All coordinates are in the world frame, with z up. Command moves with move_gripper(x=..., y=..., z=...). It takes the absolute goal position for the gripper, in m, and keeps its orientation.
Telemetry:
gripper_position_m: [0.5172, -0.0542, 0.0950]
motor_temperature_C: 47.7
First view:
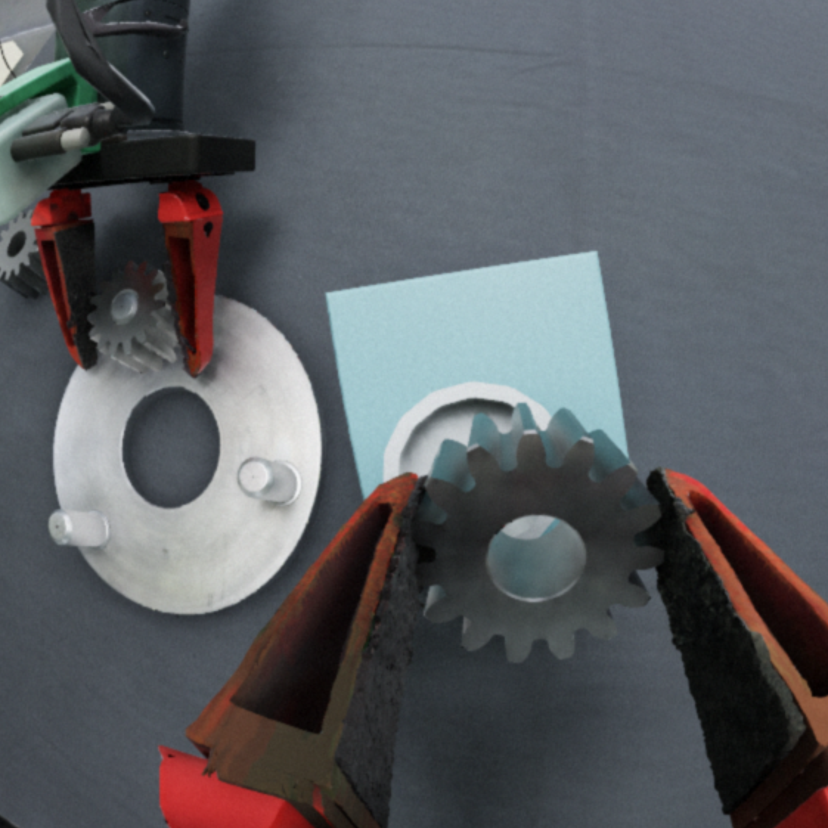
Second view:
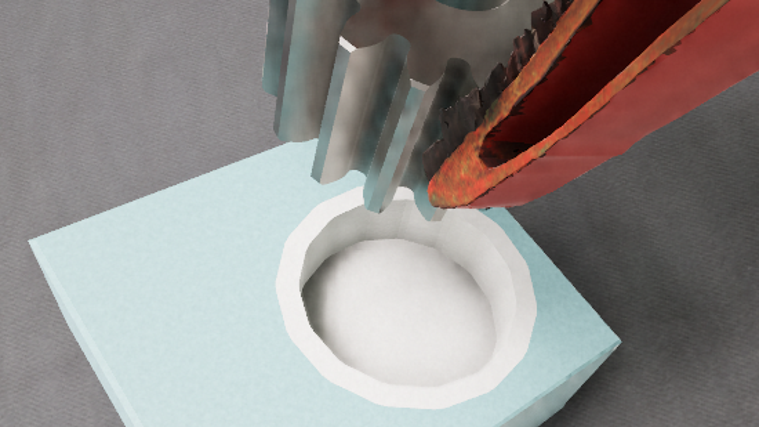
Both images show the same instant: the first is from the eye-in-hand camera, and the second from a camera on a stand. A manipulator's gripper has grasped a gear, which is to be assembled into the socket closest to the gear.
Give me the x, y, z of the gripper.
[0.5172, -0.0542, 0.0950]
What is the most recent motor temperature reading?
47.7 C
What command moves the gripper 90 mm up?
move_gripper(x=0.5172, y=-0.0542, z=0.1850)
